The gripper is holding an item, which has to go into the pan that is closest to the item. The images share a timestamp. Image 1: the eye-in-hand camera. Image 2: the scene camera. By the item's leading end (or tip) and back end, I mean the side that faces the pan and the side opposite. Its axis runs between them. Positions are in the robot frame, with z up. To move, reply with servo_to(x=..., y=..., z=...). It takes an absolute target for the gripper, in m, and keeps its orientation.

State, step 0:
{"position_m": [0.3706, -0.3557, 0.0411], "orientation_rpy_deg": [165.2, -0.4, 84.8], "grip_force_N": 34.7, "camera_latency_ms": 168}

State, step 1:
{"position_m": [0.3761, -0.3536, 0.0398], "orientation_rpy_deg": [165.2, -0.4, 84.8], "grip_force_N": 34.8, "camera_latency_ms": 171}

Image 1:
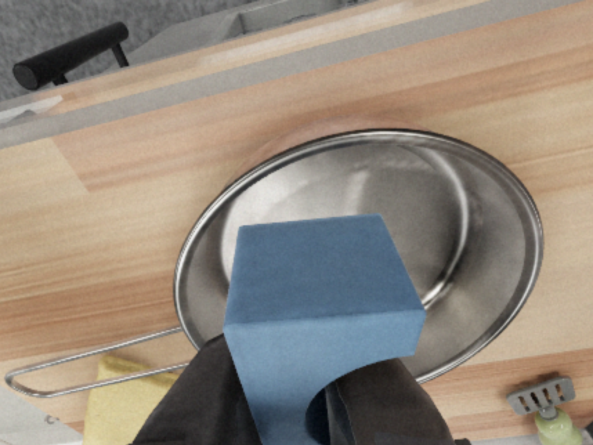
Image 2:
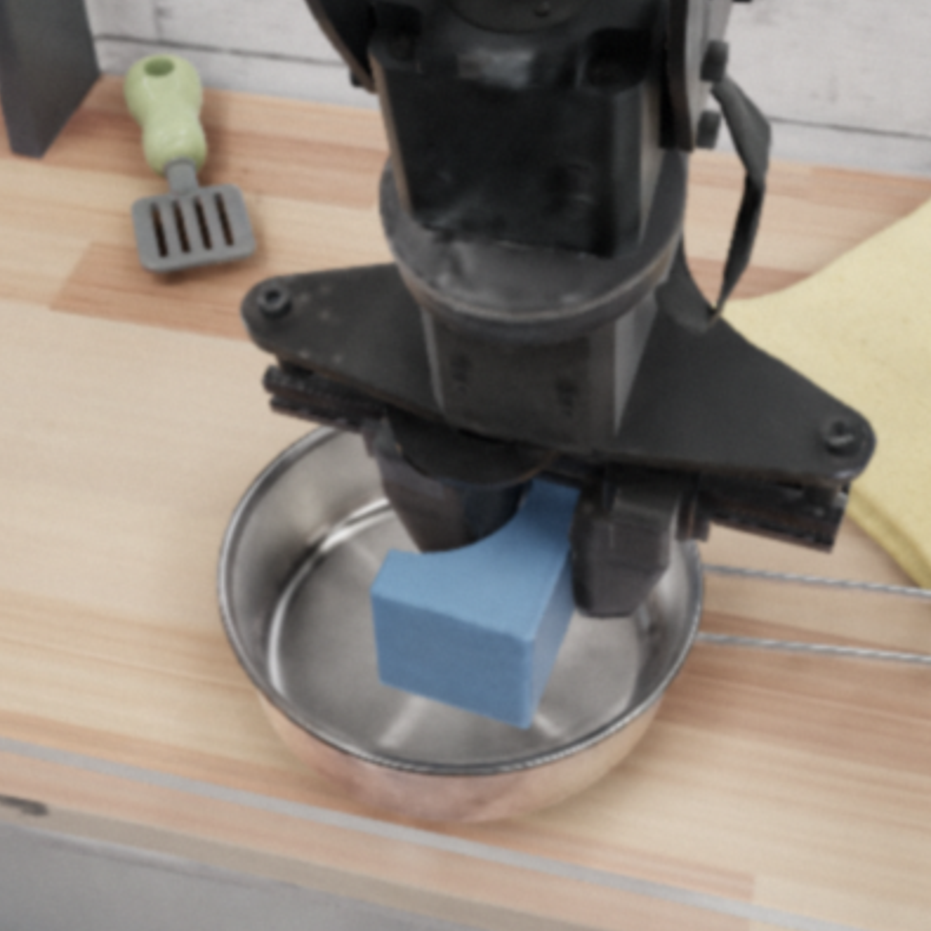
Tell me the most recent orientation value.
[165.2, -0.4, 84.8]
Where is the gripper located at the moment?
[0.3761, -0.3536, 0.0398]
